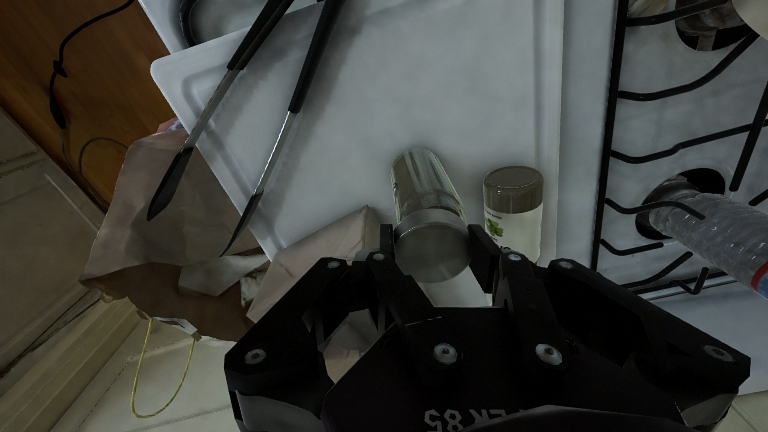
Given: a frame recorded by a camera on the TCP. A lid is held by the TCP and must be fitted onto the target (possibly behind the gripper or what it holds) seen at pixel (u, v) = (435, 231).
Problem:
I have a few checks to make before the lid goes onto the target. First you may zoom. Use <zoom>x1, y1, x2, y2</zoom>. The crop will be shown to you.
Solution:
<zoom>360, 180, 510, 330</zoom>
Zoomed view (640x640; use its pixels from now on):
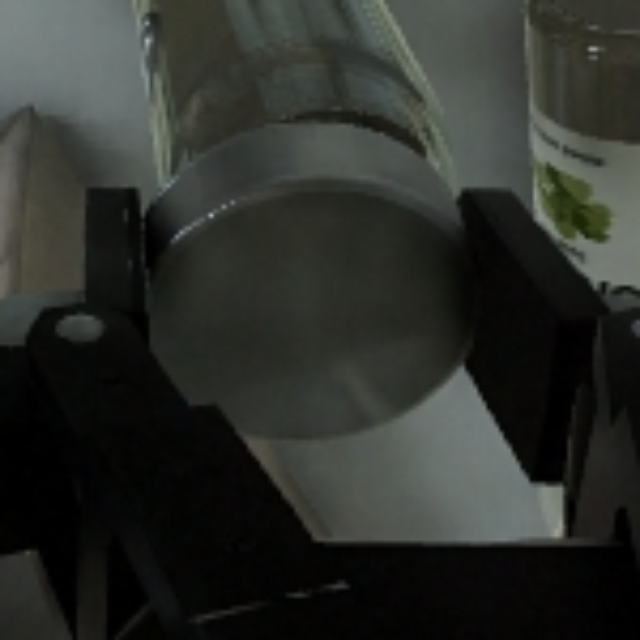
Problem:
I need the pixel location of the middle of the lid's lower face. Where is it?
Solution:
(295, 260)
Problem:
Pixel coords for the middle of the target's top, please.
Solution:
(321, 220)
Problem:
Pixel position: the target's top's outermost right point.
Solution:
(459, 179)
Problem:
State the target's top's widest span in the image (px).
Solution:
280 px
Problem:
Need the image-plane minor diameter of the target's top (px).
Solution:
222 px
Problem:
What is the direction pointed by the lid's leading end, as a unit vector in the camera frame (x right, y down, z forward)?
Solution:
[-0.02, -0.55, 0.84]
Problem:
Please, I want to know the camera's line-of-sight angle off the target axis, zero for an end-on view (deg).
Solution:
37°
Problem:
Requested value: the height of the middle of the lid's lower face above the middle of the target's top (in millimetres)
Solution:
7 mm
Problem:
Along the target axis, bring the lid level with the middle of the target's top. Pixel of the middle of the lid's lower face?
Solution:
(287, 229)
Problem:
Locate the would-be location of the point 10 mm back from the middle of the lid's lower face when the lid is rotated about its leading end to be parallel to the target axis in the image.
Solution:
(309, 306)
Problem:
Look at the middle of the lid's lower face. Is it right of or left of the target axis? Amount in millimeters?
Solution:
Left, 5 mm
